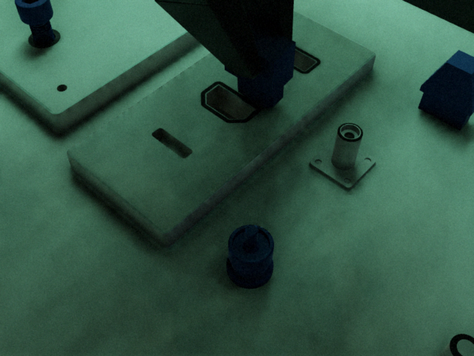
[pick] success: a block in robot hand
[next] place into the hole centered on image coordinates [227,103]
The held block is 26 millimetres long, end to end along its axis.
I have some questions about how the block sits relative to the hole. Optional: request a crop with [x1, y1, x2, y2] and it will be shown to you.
[160, 0, 360, 200]
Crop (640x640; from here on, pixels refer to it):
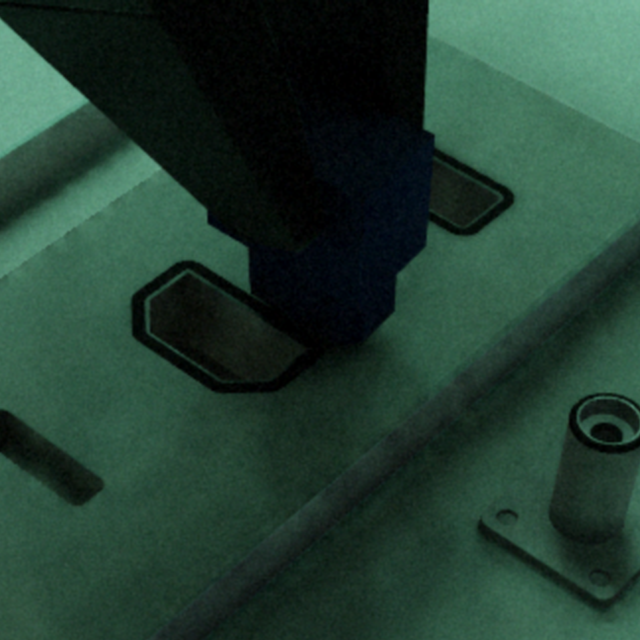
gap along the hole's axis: 3 mm
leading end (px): (315, 298)
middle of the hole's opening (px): (216, 331)
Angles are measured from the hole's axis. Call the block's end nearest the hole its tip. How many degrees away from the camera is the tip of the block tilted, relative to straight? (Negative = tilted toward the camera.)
5°
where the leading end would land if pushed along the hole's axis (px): (314, 314)
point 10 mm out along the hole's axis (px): (216, 266)
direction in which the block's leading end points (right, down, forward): [0.03, 0.55, 0.83]
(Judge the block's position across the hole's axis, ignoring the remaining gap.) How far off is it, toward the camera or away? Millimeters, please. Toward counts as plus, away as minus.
-3 mm
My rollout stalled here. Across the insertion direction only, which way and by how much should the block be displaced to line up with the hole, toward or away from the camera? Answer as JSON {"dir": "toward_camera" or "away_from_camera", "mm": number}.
{"dir": "toward_camera", "mm": 3}
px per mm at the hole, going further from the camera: 6.2
